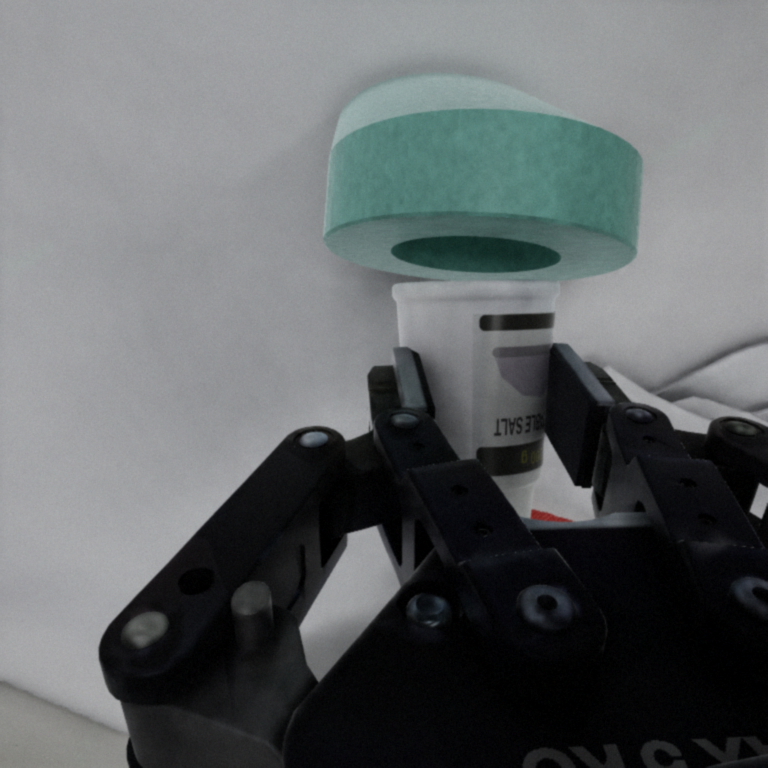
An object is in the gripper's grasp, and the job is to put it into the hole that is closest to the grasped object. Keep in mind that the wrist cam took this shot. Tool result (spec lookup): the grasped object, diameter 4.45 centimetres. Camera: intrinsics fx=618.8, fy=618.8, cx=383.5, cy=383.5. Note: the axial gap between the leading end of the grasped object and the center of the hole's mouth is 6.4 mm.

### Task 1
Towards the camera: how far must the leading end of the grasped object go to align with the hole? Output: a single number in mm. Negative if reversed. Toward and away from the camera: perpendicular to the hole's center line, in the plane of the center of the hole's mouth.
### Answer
0
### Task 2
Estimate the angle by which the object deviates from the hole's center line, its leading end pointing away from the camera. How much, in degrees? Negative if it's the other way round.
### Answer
-9
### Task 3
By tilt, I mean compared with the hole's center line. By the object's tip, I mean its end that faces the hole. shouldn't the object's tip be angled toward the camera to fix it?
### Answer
no
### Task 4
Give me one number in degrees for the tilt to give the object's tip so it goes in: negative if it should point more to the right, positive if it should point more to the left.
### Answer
-3°
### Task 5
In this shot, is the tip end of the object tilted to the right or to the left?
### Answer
It's tilted to the left.
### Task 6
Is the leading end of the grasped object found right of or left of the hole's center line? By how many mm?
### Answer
right, 1 mm
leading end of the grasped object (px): (474, 280)
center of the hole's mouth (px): (474, 256)
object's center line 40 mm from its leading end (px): (472, 426)
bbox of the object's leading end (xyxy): [392, 279, 559, 282]
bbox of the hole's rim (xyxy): [390, 236, 561, 272]
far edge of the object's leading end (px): (473, 281)
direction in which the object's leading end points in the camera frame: [-0.01, -0.99, -0.15]
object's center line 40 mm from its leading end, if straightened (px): (463, 429)
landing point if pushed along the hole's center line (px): (476, 257)
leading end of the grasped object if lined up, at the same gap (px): (472, 280)
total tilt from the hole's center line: 10°
